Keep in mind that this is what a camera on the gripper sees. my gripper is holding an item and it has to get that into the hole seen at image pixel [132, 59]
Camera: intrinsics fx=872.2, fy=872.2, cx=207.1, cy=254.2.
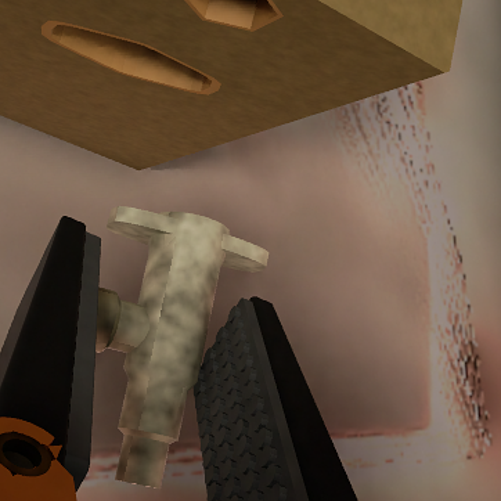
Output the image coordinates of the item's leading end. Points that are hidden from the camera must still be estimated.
(191, 225)

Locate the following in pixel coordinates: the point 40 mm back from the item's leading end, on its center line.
(148, 431)

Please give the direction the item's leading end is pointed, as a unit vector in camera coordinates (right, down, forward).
[0.19, -0.94, 0.27]

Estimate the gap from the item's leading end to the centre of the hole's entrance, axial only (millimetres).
30.6 mm

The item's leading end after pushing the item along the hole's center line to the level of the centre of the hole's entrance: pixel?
(226, 82)

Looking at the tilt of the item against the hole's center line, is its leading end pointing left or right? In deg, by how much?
Left, 1°

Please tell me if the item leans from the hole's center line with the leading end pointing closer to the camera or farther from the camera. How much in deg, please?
Farther, 4°

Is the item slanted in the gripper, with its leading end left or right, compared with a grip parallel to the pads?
Left

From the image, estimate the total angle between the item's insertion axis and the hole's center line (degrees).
4°
